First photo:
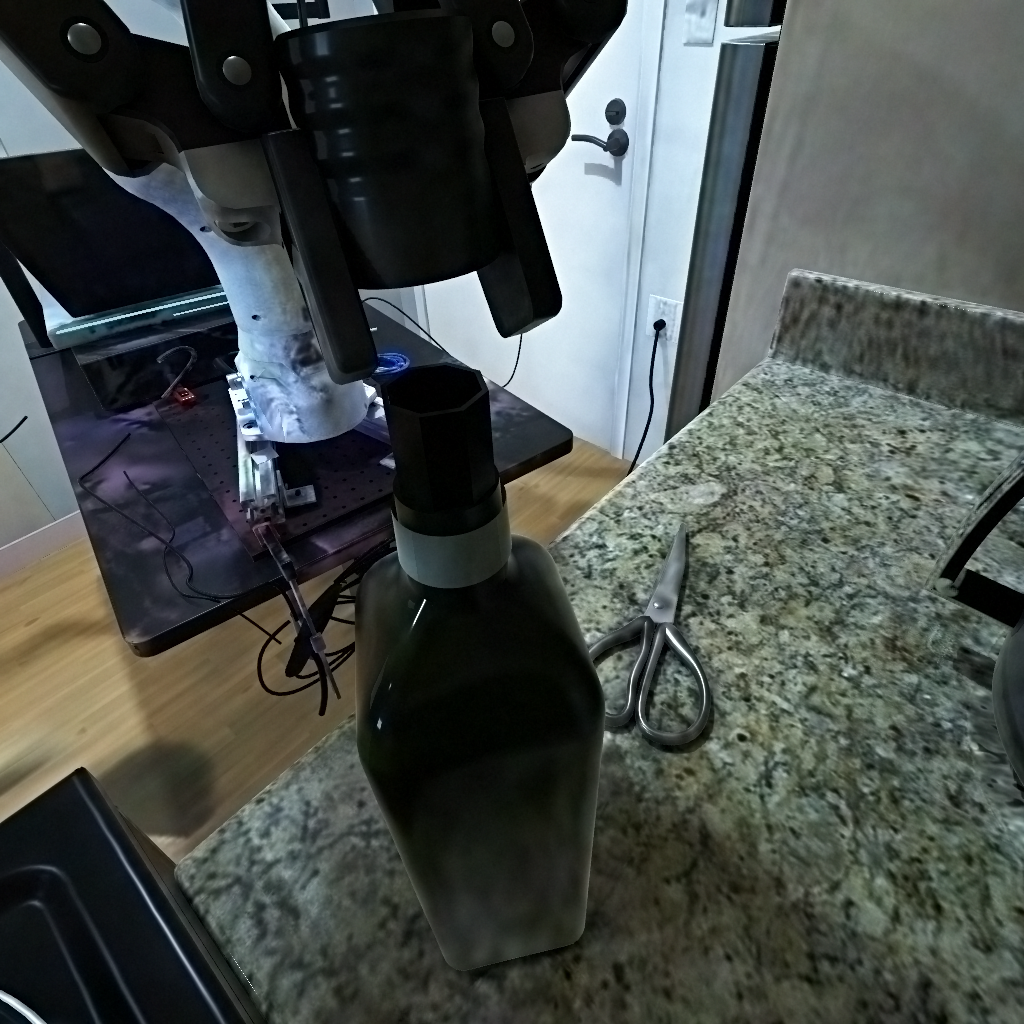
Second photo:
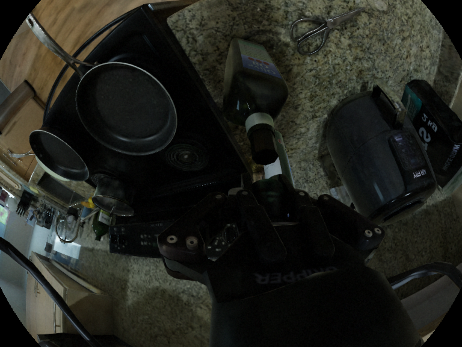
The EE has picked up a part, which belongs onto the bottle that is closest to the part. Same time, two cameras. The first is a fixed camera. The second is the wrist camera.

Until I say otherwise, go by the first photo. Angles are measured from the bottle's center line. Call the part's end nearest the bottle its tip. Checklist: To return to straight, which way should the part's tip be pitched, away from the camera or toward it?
The tip should be pitched 5.4° away from the camera.
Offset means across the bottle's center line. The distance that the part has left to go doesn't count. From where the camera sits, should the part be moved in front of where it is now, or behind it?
behind
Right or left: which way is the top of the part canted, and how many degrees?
Left, 3.7 degrees
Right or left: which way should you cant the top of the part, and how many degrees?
Right, 3.7 degrees
